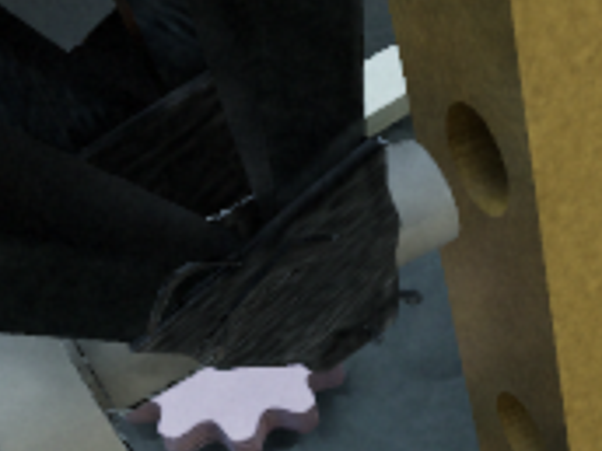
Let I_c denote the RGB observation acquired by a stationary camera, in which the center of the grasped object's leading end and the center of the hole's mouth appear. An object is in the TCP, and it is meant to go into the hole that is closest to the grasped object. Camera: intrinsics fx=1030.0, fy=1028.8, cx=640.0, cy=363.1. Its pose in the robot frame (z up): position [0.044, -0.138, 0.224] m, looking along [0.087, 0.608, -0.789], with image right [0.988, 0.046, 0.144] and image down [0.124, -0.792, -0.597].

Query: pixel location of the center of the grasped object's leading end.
(431, 189)
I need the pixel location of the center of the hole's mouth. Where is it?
(476, 159)
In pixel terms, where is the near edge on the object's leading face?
(448, 183)
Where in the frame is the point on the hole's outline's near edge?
(500, 150)
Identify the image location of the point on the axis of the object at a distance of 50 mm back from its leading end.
(32, 369)
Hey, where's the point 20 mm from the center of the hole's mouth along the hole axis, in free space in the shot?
(338, 211)
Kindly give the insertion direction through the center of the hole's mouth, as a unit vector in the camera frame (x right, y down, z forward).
[0.79, -0.41, 0.45]
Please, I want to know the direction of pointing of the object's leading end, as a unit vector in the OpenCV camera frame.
[0.79, -0.46, 0.40]
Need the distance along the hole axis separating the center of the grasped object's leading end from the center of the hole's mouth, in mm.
8.0 mm
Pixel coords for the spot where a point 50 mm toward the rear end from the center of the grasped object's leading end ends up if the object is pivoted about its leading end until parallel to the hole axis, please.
(18, 345)
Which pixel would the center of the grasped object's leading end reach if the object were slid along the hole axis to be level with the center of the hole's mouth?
(485, 169)
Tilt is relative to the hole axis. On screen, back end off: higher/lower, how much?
Lower, 3°
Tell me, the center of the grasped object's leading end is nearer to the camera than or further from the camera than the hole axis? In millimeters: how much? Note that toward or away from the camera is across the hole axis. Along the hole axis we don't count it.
Nearer, 1.5 mm
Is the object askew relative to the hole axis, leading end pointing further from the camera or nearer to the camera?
Nearer
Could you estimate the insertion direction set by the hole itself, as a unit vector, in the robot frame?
[0.77, 0.64, 0.00]
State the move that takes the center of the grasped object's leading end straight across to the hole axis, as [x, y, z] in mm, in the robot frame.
[-1.4, 1.7, -0.1]
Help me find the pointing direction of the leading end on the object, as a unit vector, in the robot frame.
[0.76, 0.65, 0.07]
